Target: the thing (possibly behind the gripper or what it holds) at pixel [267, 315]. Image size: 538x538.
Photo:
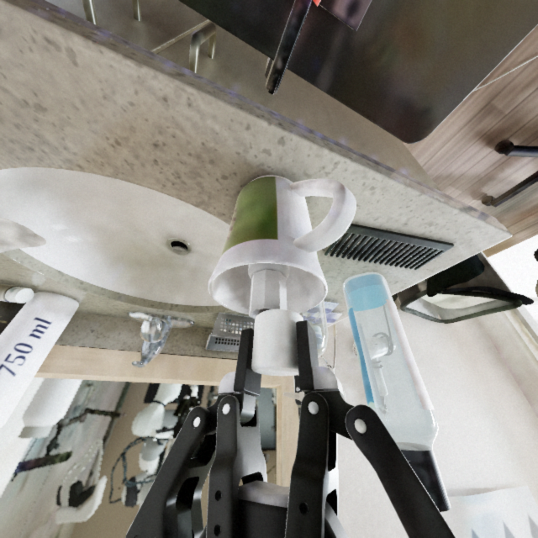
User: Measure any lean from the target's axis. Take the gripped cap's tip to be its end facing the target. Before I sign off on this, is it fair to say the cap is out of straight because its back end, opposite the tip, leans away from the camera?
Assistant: No
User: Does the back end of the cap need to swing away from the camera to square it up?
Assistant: Yes
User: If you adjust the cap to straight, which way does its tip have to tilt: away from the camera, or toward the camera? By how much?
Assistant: Toward the camera, 3 degrees
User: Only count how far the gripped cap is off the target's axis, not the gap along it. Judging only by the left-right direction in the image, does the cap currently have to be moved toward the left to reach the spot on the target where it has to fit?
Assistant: Yes
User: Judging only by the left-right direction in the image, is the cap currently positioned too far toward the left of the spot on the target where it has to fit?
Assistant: No
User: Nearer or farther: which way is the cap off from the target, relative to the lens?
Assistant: Nearer
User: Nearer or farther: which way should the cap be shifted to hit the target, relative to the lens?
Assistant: Farther
